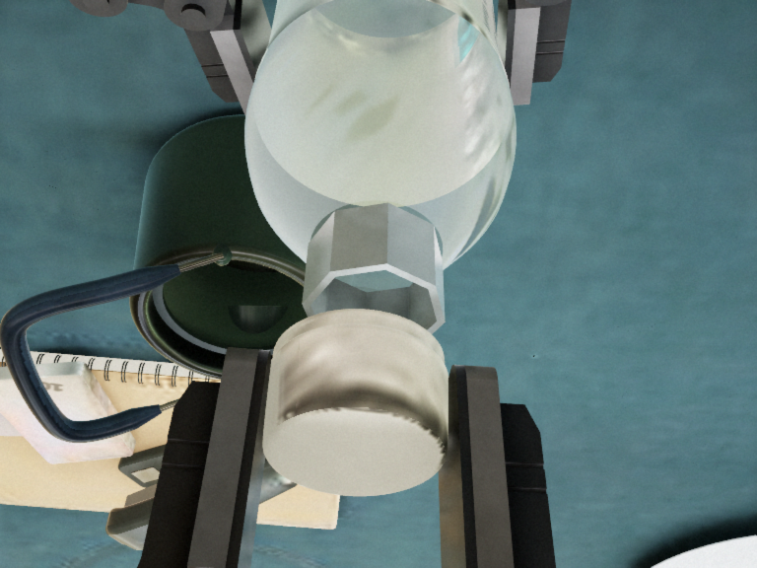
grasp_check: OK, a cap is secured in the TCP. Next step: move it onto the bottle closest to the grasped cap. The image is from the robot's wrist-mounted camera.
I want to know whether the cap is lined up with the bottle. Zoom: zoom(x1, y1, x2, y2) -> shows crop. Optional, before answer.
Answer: zoom(210, 170, 510, 470)
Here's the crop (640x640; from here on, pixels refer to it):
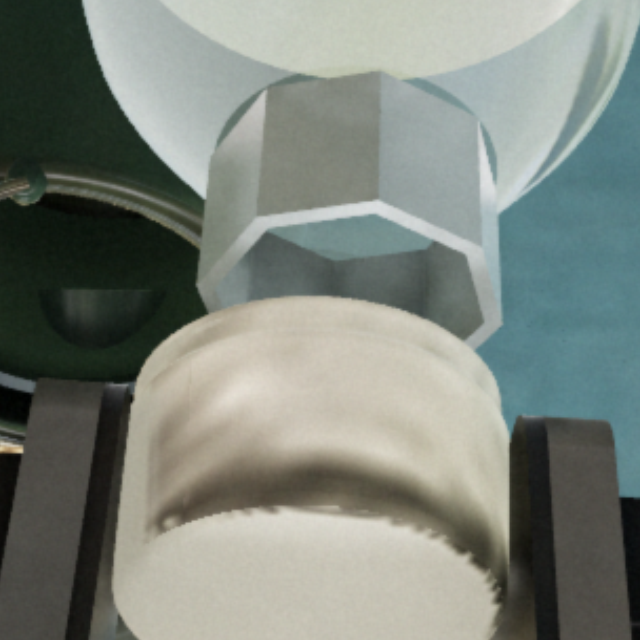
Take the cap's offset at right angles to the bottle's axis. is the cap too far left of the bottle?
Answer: yes
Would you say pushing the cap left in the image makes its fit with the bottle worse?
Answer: Yes
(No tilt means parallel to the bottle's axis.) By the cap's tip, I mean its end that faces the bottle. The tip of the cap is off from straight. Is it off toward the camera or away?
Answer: toward
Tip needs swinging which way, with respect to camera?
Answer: Away from the camera.
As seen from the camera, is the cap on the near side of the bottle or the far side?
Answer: far
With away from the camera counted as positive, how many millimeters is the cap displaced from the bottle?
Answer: 4.0 mm
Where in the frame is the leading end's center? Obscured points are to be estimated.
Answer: (318, 406)
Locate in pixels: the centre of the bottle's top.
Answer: (350, 306)
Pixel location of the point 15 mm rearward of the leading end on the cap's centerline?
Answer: (311, 566)
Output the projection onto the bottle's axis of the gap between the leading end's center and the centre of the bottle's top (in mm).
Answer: 7.5 mm
